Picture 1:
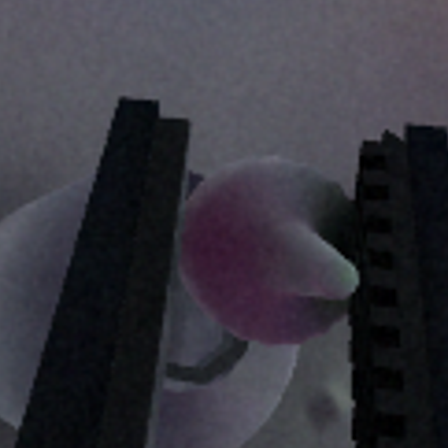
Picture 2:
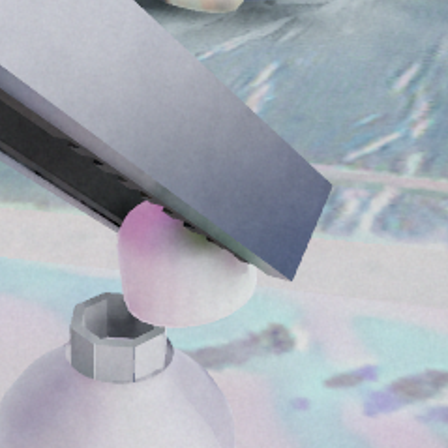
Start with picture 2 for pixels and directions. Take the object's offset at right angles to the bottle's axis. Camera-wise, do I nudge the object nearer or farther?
nearer

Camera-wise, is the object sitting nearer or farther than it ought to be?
farther

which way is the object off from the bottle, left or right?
right

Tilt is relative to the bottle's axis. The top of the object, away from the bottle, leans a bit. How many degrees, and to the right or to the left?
8° to the left

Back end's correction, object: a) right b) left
a

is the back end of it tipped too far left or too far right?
left

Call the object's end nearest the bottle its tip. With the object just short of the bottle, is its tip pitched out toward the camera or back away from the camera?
Back away from the camera
